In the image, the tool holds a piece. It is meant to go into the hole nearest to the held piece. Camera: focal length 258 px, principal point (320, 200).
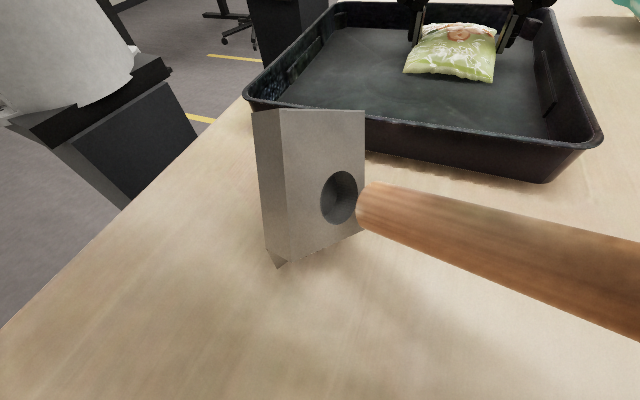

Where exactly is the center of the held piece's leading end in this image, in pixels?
(369, 204)
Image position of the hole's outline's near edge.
(321, 194)
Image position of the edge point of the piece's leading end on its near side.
(355, 201)
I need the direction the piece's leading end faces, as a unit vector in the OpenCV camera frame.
[-0.67, -0.25, 0.70]
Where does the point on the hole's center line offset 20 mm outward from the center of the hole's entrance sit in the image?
(369, 204)
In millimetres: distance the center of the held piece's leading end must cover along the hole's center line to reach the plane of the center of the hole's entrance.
14.1 mm
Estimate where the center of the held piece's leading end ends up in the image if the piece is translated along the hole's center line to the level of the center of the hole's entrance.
(350, 200)
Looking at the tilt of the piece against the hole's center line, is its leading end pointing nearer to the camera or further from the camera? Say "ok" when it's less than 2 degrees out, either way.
ok
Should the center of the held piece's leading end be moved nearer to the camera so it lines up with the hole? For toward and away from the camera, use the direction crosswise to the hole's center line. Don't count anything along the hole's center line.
Yes
